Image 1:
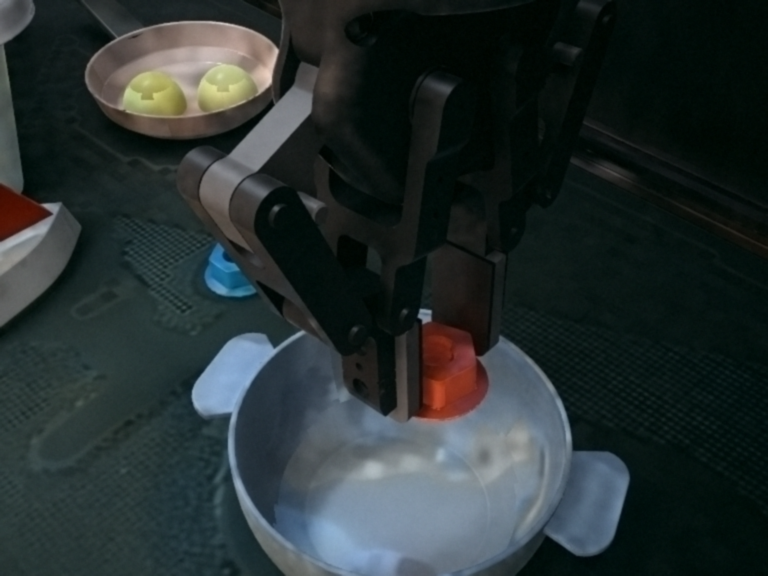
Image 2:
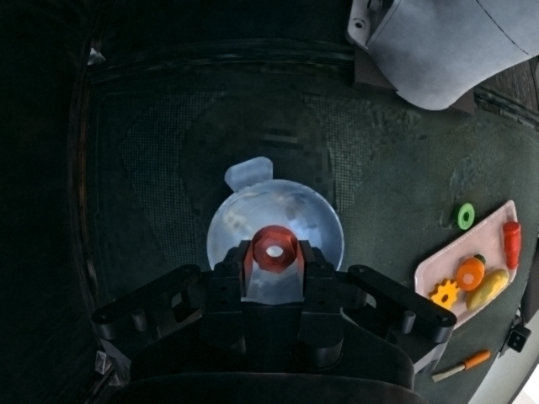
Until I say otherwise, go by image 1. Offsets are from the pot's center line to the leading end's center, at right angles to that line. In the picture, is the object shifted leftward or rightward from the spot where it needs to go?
It's shifted rightward.

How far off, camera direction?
6 mm too close to the camera.

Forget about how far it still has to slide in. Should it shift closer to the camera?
No

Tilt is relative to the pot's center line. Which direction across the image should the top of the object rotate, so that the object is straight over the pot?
Right

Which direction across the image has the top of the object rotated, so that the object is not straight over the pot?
Left

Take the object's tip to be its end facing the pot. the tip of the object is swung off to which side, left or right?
right

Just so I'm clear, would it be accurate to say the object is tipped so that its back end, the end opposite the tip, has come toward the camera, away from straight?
No
